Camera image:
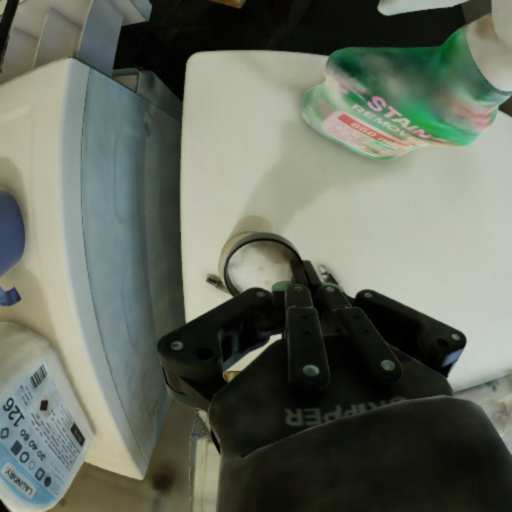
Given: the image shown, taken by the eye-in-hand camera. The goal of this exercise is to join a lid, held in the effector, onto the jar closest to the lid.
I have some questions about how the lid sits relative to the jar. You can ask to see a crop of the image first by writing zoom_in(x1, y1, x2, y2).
zoom_in(190, 160, 350, 320)
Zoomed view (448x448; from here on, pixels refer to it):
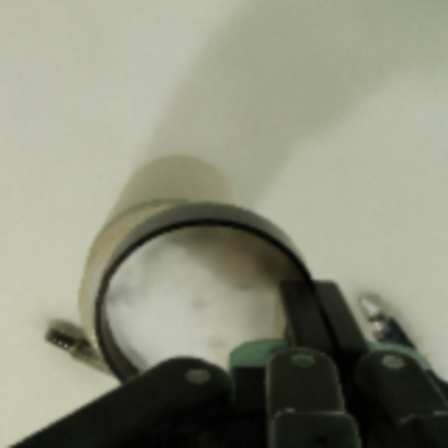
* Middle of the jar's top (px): (166, 308)
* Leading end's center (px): (206, 301)
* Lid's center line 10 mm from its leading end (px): (208, 320)
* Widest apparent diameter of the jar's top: 178 px
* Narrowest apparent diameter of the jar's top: 165 px
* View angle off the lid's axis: 24.8 degrees
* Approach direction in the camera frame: [0.01, -0.29, 0.96]
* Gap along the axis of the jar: 2.8 mm
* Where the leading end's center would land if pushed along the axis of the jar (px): (206, 297)
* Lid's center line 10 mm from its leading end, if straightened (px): (207, 316)
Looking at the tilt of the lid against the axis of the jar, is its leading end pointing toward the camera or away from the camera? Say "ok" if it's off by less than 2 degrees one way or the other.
Toward
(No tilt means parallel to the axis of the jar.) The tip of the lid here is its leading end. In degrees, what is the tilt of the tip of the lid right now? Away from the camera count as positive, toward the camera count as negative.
-5.4°
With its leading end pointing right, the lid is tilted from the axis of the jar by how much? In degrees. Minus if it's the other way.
-0.7
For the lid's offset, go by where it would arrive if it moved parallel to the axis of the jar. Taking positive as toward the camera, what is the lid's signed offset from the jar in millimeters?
+3.2 mm
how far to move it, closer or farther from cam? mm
farther, 3.2 mm
